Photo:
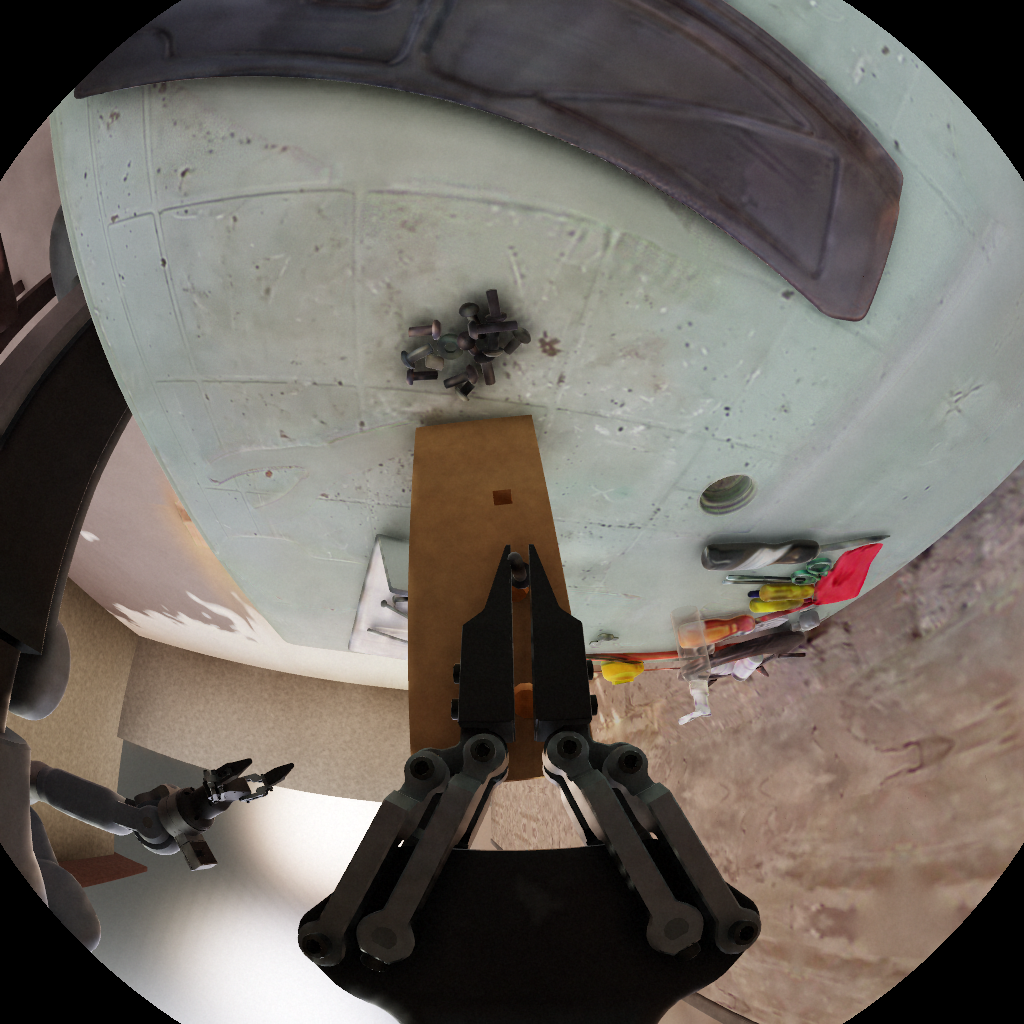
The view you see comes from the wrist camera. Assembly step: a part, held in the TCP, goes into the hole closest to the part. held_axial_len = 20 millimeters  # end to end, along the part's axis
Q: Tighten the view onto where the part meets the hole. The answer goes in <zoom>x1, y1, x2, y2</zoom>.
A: <zoom>460, 520, 580, 640</zoom>
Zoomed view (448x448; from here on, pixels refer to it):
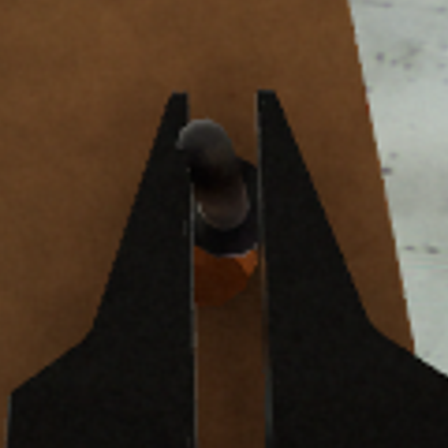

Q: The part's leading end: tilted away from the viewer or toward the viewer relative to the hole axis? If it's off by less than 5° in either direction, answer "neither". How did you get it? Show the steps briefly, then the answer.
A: If it were straight, the part would be seen about 27° from end-on
It's seen about 14° from end-on
Its back end leans 27 - 14 = 13° toward the viewer, so its leading end points away from the viewer
Final answer: Away

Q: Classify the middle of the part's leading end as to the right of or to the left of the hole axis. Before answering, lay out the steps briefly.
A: Leading end at (225, 211), hole at (198, 251)
Gap along the axis ≈ 12.2 mm
Pushed straight in, it lands at (228, 267)
Its miss has a component of 28.7 px to the right
Scale that way ≈ 10.15 px/mm
Offset = 28.7 / 10.15 = 2.8 mm
Final answer: Right

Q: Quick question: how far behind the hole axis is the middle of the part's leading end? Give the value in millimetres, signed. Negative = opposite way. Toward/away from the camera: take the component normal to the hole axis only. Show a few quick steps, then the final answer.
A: Leading end at (225, 211), hole at (198, 251)
Gap along the axis ≈ 12.2 mm
Pushed straight in, it lands at (228, 267)
Its miss has a component of 18.1 px toward the viewer
Scale that way ≈ 9.12 px/mm
Offset = 18.1 / 9.12 = 2.0 mm
Final answer: -2.0
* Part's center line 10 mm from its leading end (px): (222, 182)
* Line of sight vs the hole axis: 26°
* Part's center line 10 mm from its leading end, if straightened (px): (222, 158)
